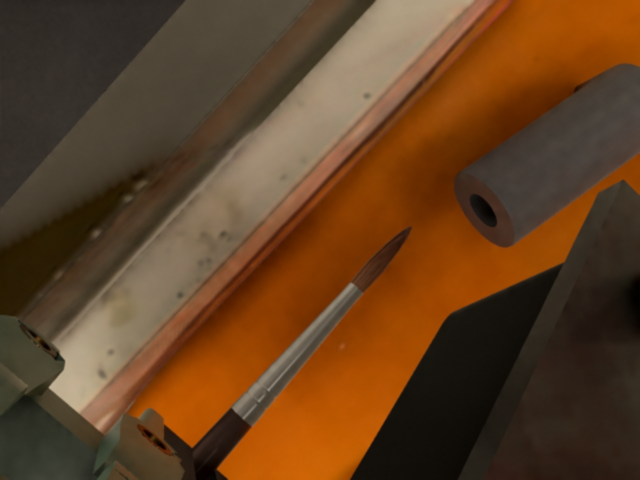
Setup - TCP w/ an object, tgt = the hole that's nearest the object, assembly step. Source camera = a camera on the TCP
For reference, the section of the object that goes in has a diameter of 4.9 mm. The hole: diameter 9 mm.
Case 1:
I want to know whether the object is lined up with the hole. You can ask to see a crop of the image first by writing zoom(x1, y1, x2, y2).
zoom(260, 100, 530, 370)
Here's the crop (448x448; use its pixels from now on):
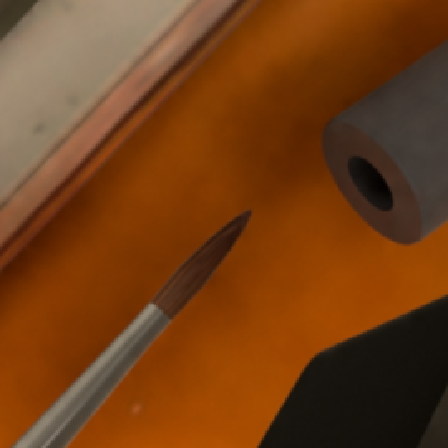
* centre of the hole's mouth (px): (370, 183)
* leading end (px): (250, 210)
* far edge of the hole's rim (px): (358, 190)
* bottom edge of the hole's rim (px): (389, 210)
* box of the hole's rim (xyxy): [348, 155, 393, 211]
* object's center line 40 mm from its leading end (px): (50, 435)
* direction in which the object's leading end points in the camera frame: [0.67, -0.72, 0.18]
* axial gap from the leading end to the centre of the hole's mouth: 1.61 cm
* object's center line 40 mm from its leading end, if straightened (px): (4, 381)

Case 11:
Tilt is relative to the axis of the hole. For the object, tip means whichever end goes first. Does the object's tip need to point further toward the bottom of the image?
Yes

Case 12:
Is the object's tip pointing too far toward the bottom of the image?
No

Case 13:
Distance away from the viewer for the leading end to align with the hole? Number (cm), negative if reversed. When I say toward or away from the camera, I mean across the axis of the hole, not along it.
-0.03
